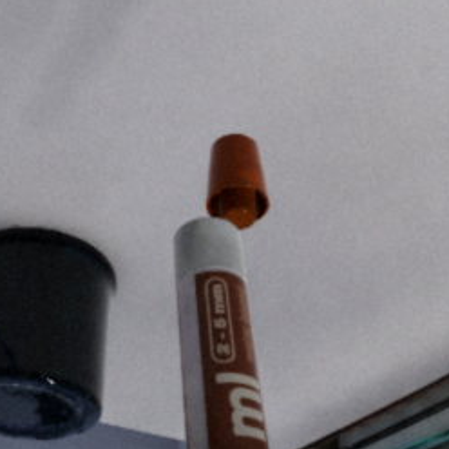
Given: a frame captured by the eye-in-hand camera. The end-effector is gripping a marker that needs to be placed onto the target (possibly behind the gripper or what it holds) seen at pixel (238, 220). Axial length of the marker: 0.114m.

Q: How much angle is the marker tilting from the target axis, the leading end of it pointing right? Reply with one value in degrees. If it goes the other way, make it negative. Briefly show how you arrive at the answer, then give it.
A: Leading end at (206, 239)
50 mm back along its center line: (224, 413)
If it were straight, that would be at (211, 419)
The difference has a component of 13.3 px right
At about 4.59 px/mm, that's 13.3 / 4.59 = 2.9 mm
Its back end leans asin(2.9 / 50) = 3° that way, so its leading end points left
Answer: -3

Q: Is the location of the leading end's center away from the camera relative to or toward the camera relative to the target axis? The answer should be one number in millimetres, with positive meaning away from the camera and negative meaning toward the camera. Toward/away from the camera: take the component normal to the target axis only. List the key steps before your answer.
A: Leading end at (206, 239), target at (238, 220)
Gap along the axis ≈ 13.0 mm
Pushed straight on, it lands at (206, 202)
Its miss has a component of 19.2 px toward the camera
Scale that way ≈ 2.36 px/mm
Offset = 19.2 / 2.36 = 8.1 mm
Answer: -8.1

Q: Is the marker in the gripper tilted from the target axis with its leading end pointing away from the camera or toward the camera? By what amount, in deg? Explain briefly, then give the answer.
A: If it were straight, the marker would be seen about 52° from end-on
It's seen about 48° from end-on
Its back end leans 52 - 48 = 4° toward the camera, so its leading end points away from the camera
Answer: away, 4°

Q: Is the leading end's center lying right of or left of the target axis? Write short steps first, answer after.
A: Leading end at (206, 239), target at (238, 220)
Gap along the axis ≈ 13.0 mm
Pushed straight on, it lands at (206, 202)
Its miss has a component of 31.8 px left
Scale that way ≈ 3.63 px/mm
Offset = 31.8 / 3.63 = 8.8 mm
Answer: left
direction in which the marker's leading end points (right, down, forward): [-0.10, -0.82, 0.56]
